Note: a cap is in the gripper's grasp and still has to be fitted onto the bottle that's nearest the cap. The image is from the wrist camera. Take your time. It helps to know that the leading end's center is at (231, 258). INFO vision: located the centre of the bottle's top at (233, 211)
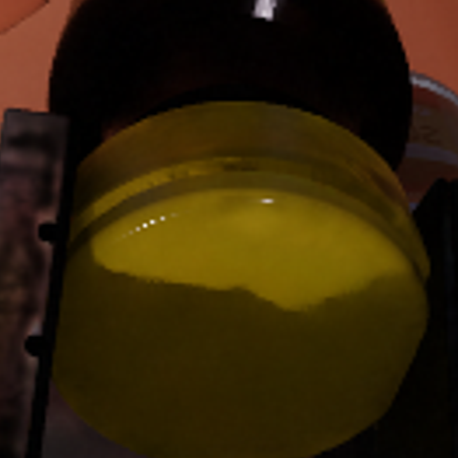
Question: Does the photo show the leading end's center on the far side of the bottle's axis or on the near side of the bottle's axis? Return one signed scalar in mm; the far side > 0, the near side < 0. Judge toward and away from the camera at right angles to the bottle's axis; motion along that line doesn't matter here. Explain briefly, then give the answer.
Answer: Leading end at (231, 258), bottle at (233, 211)
Gap along the axis ≈ 9.9 mm
Pushed straight on, it lands at (230, 213)
Its miss has a component of 2.4 px to the far side
Scale that way ≈ 7.54 px/mm
Offset = 2.4 / 7.54 = 0.3 mm
Final answer: 0.3

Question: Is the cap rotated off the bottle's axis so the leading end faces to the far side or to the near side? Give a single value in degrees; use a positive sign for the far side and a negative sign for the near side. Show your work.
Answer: Leading end at (231, 258)
10 mm back along its center line: (235, 321)
If it were straight, that would be at (232, 309)
The difference has a component of 12.7 px to the far side
At about 8.11 px/mm, that's 12.7 / 8.11 = 1.6 mm
Its back end leans asin(1.6 / 10) = 9° that way, so its leading end points to the near side
Final answer: -9

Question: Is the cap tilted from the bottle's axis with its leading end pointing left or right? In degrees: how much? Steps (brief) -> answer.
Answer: Leading end at (231, 258)
10 mm back along its center line: (235, 321)
If it were straight, that would be at (232, 309)
The difference has a component of 2.4 px right
At about 9.83 px/mm, that's 2.4 / 9.83 = 0.2 mm
Its back end leans asin(0.2 / 10) = 1° that way, so its leading end points left
Final answer: 1° left
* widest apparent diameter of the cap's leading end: 369 px
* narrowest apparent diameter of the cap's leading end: 281 px
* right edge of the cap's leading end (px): (413, 249)
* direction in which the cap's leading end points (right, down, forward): [-0.05, -0.67, 0.74]
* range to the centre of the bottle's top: 12.9 cm
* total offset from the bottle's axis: 0.5 mm
